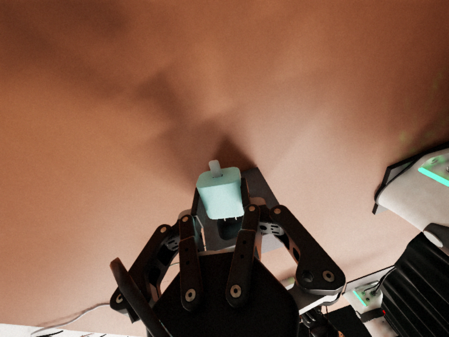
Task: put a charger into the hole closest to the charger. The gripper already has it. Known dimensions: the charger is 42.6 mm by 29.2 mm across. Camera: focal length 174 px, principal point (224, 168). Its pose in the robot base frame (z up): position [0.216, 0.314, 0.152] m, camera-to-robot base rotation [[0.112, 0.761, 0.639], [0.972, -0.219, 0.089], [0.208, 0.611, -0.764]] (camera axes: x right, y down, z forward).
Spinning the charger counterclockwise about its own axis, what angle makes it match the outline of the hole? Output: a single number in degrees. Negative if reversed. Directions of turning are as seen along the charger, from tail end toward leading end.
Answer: 15

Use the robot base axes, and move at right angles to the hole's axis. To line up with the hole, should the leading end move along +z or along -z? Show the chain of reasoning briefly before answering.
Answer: Move right ≈ 4.2 mm, along [-0.13, 0.99, -0.07]
Move farther from the camera ≈ 2.4 mm, along [0.01, -0.07, -1.00]
z: 4.2 × -0.07 + 2.4 × -1.0 = -2.7 mm
Final answer: -z

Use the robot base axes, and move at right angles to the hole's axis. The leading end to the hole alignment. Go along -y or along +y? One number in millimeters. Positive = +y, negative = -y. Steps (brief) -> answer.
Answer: Move right ≈ 4.2 mm, along [-0.13, 0.99, -0.07]
Move farther from the camera ≈ 2.4 mm, along [0.01, -0.07, -1.00]
y: 4.2 × 0.99 + 2.4 × -0.07 = 4.0 mm
Final answer: 4.0

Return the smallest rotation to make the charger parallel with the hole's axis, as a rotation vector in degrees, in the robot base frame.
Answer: [-2, 12, 2]

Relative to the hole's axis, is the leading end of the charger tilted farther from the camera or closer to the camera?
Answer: Closer

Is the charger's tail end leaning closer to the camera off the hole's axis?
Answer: No

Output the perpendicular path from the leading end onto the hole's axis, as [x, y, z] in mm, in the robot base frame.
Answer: [-0.5, 4.0, -2.7]

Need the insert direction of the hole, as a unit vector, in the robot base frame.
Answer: [0.99, 0.13, 0.00]

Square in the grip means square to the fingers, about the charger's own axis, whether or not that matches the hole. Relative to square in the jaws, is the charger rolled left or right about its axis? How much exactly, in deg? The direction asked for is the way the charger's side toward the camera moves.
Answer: Left, 3°

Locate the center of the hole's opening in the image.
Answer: (236, 223)

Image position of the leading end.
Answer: (230, 218)

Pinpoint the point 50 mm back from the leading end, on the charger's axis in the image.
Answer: (219, 182)

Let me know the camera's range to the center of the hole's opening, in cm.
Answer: 22.0 cm

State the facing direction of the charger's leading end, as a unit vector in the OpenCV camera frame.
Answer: [0.24, 0.85, 0.47]

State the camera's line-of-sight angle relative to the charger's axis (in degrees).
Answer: 46°

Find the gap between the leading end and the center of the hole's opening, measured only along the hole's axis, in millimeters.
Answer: 17.0 mm

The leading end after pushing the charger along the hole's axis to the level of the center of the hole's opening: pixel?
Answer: (233, 226)

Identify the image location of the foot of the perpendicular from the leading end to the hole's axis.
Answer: (233, 215)
